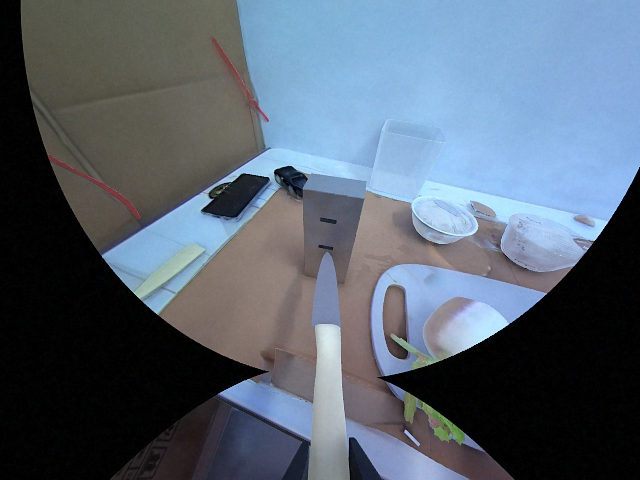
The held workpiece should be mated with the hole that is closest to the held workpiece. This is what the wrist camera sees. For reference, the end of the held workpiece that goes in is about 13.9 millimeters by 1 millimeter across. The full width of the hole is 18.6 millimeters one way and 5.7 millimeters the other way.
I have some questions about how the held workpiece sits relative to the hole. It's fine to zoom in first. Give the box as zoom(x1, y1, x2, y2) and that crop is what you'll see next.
zoom(270, 210, 370, 310)
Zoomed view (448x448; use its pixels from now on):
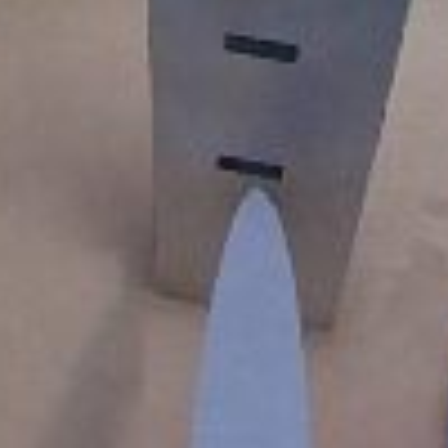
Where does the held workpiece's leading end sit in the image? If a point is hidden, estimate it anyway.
(256, 189)
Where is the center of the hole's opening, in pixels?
(249, 167)
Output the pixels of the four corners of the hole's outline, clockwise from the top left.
(216, 153), (283, 166), (281, 181), (215, 168)
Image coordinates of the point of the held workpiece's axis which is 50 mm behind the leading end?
(255, 317)
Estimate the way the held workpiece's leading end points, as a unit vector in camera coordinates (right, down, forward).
[0.04, -0.51, 0.86]
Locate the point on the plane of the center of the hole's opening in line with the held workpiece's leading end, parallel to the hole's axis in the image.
(260, 176)
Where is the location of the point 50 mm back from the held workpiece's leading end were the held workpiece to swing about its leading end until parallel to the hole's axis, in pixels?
(214, 346)
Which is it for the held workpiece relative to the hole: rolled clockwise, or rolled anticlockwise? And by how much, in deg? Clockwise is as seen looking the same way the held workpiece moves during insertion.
Unclear from this view: probably between 11.0 degrees clockwise and 19.0 degrees anticlockwise. A closer look or another angle would help.
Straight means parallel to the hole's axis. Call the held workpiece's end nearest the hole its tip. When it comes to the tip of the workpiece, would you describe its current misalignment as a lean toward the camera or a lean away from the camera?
Away
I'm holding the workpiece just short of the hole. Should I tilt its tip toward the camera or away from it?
Toward the camera.
